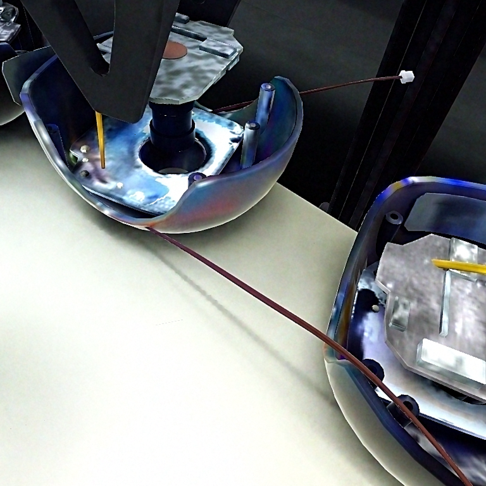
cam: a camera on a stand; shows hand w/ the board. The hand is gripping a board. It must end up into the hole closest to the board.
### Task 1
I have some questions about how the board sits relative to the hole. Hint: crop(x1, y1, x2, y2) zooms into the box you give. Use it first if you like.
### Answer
crop(70, 30, 300, 260)
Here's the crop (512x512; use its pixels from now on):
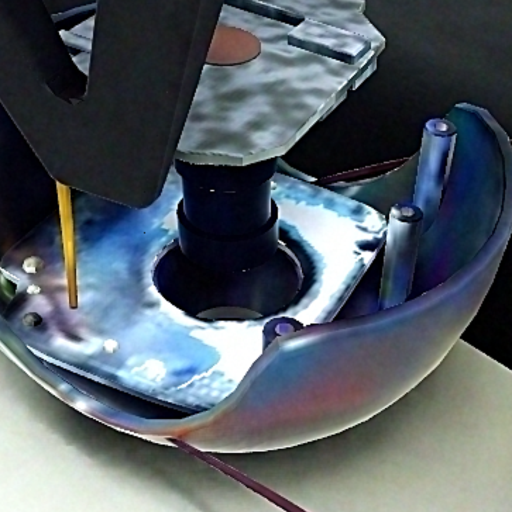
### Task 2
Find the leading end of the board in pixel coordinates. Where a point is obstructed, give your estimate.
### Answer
[229, 243]
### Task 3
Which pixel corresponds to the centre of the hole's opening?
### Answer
[228, 271]
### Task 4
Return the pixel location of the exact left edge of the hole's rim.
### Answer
[152, 270]
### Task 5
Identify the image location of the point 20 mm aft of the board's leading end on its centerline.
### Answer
[224, 133]
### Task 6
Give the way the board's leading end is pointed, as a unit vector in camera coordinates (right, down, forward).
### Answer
[-0.09, 0.64, 0.77]
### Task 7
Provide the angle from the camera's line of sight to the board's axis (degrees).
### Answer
53
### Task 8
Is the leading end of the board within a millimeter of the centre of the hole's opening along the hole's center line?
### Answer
Yes
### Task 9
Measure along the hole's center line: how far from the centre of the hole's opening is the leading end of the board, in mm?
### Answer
0.3 mm
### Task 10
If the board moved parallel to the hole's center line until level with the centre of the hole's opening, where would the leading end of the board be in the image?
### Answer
[229, 244]
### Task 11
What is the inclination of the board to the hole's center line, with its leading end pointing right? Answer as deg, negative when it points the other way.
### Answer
1
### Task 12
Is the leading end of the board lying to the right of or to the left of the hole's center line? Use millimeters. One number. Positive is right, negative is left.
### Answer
0.2
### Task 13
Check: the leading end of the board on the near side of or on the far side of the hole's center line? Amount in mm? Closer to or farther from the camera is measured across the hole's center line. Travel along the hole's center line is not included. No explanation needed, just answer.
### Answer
7.0 mm to the far side
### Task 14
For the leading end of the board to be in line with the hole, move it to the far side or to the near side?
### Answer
Near side
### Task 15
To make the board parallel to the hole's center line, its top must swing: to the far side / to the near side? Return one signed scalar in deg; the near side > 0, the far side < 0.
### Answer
-1
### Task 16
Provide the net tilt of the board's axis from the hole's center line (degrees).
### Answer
1
